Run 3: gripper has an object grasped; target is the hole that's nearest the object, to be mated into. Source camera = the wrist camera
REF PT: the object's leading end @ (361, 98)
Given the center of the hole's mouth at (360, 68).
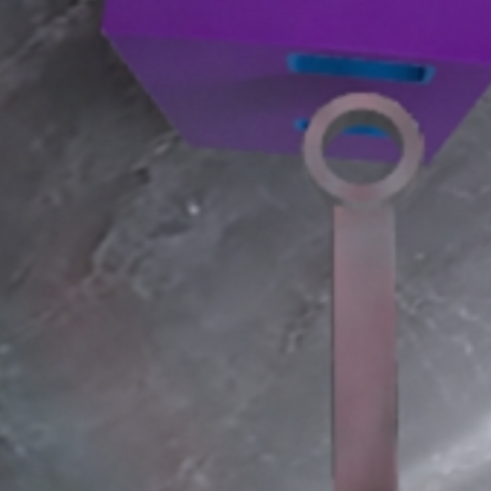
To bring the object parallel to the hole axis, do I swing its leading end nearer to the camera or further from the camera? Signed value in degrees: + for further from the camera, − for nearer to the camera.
-11

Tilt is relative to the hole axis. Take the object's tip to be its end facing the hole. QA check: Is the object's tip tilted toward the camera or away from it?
The tip is tilted 11° away from the camera.

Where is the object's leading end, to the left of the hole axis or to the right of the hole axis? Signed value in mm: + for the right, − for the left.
1

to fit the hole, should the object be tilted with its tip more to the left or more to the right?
right

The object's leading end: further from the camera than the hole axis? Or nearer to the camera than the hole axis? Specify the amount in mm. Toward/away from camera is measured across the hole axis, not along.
Nearer, 3 mm

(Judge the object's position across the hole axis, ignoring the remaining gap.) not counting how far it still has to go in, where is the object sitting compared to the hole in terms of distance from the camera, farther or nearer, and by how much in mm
nearer, 3 mm
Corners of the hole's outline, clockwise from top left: (294, 54), (429, 67), (421, 82), (295, 71)
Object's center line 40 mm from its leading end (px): (365, 383)
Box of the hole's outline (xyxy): [294, 54, 429, 82]
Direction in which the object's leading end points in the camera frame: [-0.02, -0.95, 0.30]
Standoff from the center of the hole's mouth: 5 mm
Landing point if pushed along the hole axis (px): (364, 62)
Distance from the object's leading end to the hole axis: 3 mm
